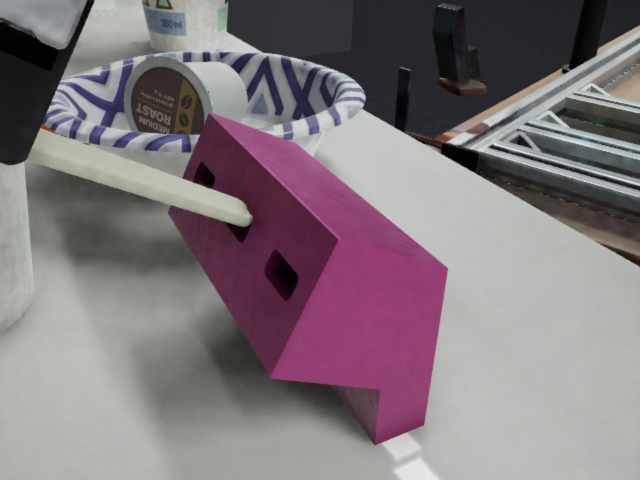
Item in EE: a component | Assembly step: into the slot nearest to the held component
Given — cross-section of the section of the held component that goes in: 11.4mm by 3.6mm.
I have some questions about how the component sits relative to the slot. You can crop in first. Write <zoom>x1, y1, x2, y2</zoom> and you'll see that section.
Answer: <zoom>110, 100, 300, 290</zoom>
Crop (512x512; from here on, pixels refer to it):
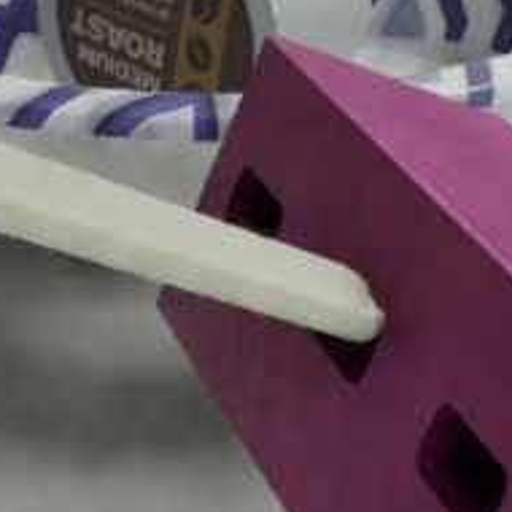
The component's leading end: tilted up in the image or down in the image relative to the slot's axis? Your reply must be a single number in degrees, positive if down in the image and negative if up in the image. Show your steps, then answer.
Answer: Leading end at (370, 310)
30 mm back along its center line: (77, 211)
If it were straight, that would be at (75, 230)
The difference has a component of 18.9 px up in the image
At about 11.53 px/mm, that's 18.9 / 11.53 = 1.6 mm
Its back end leans asin(1.6 / 30) = 3° that way, so its leading end points down in the image
Final answer: +3
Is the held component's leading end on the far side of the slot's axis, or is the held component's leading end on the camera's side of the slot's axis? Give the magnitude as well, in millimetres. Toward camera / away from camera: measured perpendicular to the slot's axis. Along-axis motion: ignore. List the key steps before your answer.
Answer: Leading end at (370, 310), slot at (343, 326)
Gap along the axis ≈ 0.3 mm
Pushed straight in, it lands at (373, 310)
Its miss has a component of 24.5 px towards the camera
Scale that way ≈ 4.93 px/mm
Offset = 24.5 / 4.93 = 5.0 mm
Final answer: 5.0 mm to the camera's side
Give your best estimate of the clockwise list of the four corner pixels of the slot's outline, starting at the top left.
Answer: (331, 264), (385, 327), (356, 391), (304, 324)
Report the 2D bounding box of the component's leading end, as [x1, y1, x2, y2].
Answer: [351, 275, 391, 345]
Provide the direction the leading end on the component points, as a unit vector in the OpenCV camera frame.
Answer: [0.79, 0.26, 0.55]
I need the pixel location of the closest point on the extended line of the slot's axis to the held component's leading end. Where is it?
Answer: (341, 325)
